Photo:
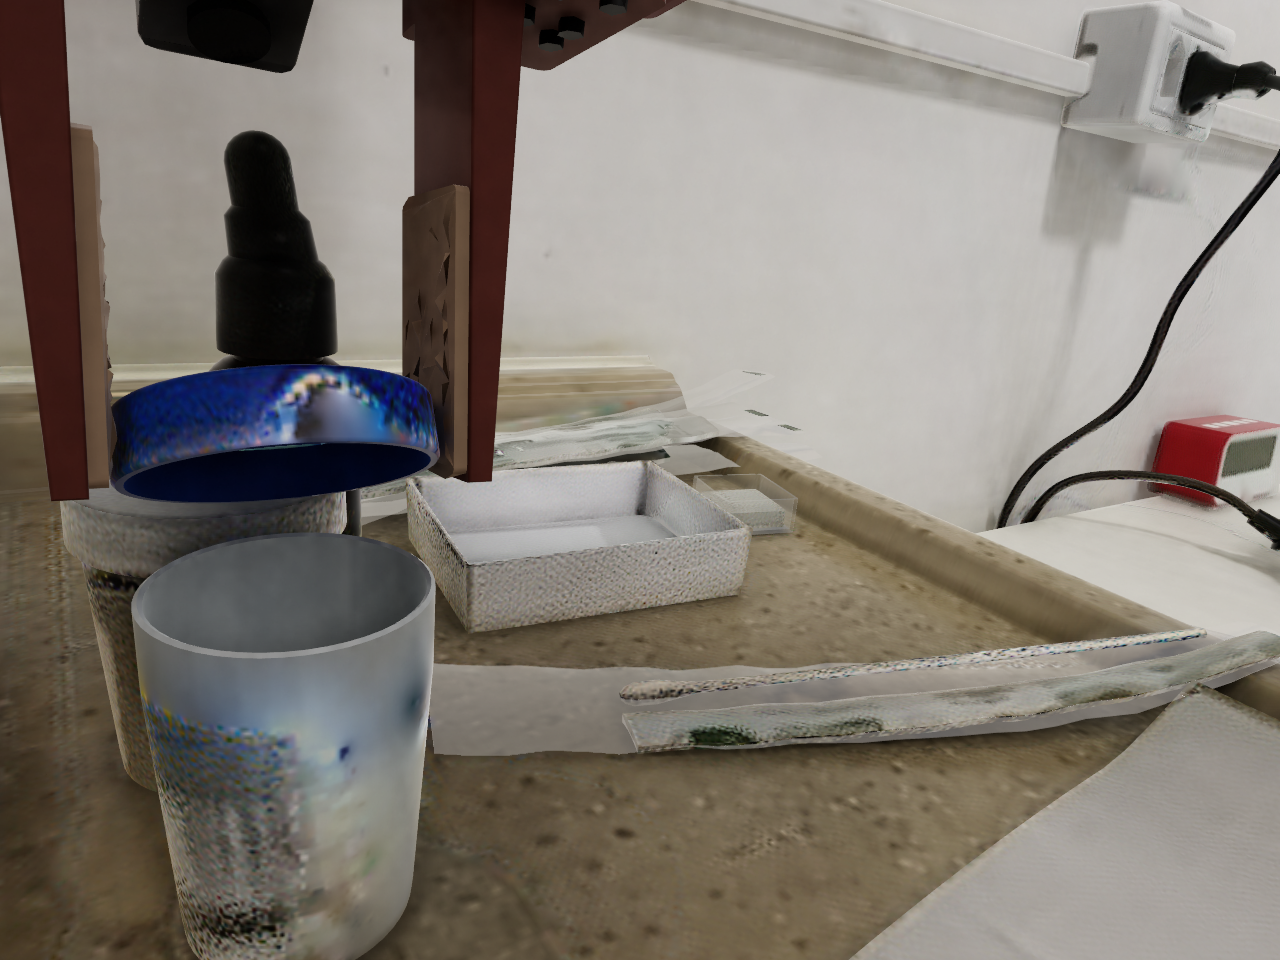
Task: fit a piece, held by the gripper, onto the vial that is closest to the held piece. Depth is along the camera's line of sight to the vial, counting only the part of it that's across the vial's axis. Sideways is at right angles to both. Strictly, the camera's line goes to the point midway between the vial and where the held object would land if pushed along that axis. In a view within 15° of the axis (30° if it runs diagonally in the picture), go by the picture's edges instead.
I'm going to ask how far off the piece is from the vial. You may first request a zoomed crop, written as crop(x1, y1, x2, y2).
crop(10, 260, 600, 850)
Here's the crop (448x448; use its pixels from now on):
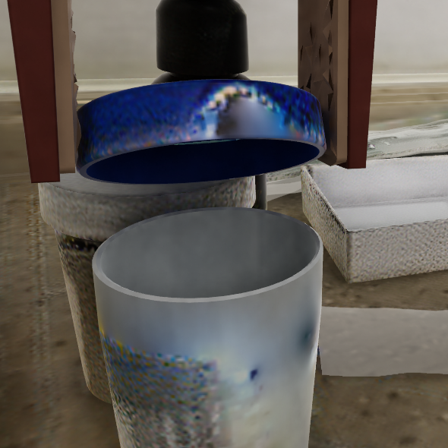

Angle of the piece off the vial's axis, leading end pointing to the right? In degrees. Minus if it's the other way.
3.7

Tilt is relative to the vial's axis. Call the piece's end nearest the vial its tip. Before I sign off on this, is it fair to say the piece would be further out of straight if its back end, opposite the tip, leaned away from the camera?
Yes

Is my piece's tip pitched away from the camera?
No.

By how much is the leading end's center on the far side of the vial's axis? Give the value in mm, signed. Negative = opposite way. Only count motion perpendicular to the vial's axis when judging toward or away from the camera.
8

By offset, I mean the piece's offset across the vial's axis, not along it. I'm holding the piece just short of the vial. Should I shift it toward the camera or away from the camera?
I should shift it toward the camera.
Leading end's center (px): (210, 163)
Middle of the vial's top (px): (214, 246)
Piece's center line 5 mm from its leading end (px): (207, 136)
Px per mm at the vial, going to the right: 6.3
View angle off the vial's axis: 64.8 degrees
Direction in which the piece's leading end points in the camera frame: [0.16, 0.98, -0.13]
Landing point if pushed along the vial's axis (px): (212, 228)
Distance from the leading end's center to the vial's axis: 8 mm
